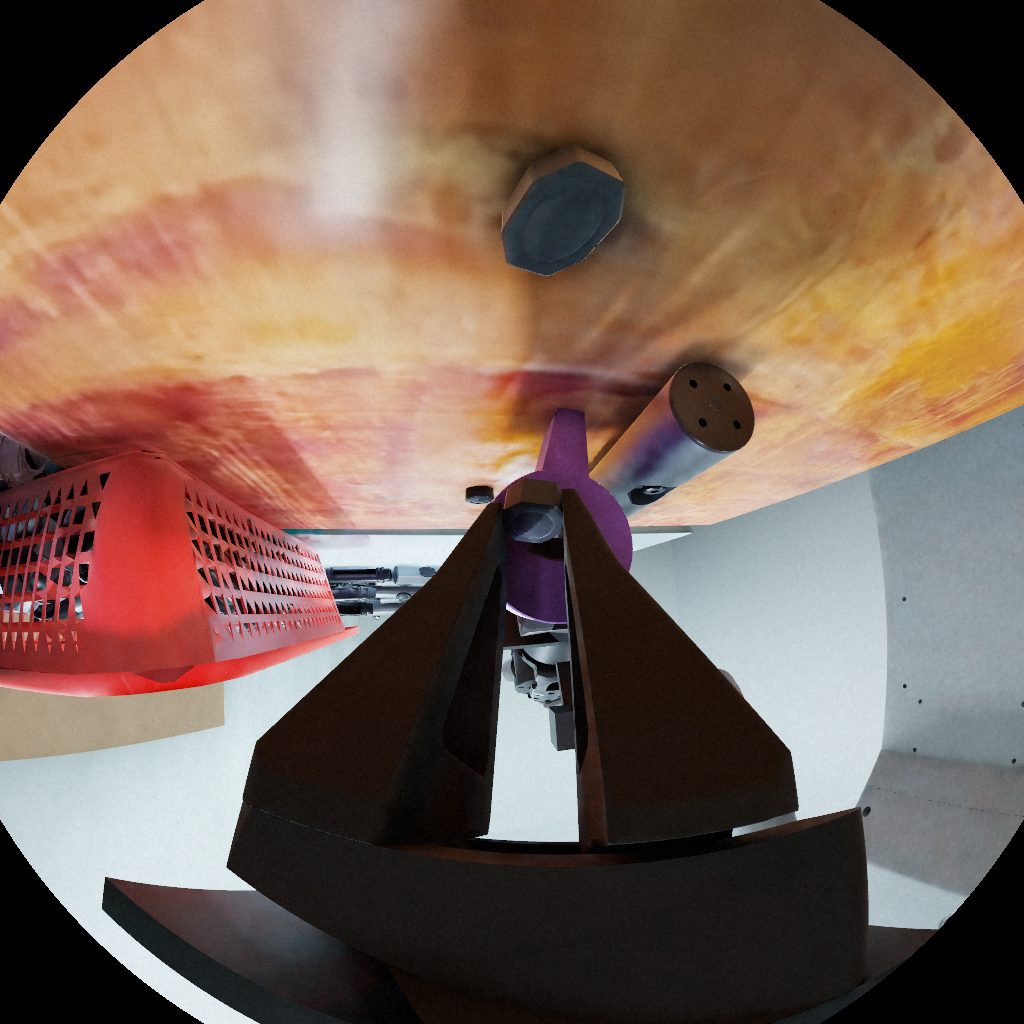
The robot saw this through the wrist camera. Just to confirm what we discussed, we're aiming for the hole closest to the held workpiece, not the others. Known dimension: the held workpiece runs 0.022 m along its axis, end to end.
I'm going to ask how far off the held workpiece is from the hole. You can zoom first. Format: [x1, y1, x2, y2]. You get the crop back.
[390, 410, 620, 640]
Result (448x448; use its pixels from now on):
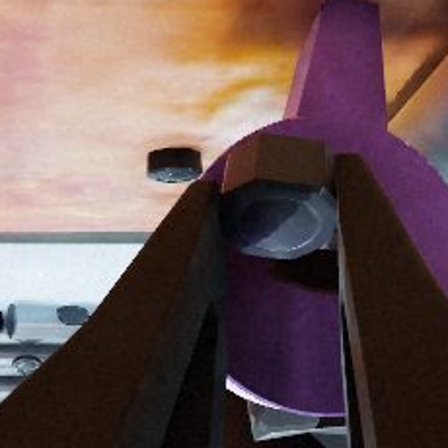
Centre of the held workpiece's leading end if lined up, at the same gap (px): (336, 257)
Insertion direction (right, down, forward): [-0.10, 0.22, 0.97]
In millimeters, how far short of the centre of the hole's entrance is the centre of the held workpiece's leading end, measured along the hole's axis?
Hard to tell from nearly end-on: probably 0 to 8 mm. A side view would settle it.
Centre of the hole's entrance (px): (330, 261)
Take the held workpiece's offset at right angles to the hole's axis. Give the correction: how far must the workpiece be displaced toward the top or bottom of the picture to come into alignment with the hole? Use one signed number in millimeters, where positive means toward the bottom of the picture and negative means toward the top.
+2.8 mm
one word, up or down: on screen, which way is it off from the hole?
up
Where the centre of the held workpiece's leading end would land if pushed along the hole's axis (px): (264, 241)
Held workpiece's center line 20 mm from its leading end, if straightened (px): (292, 205)
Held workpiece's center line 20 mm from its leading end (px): (289, 169)
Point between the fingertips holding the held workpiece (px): (279, 202)
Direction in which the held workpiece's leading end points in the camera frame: [-0.08, 0.42, 0.90]
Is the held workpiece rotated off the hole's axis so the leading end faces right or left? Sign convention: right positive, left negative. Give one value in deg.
+1
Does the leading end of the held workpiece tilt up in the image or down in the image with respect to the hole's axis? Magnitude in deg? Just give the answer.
Down, 12 degrees
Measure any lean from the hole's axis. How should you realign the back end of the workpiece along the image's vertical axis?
Tilt it down
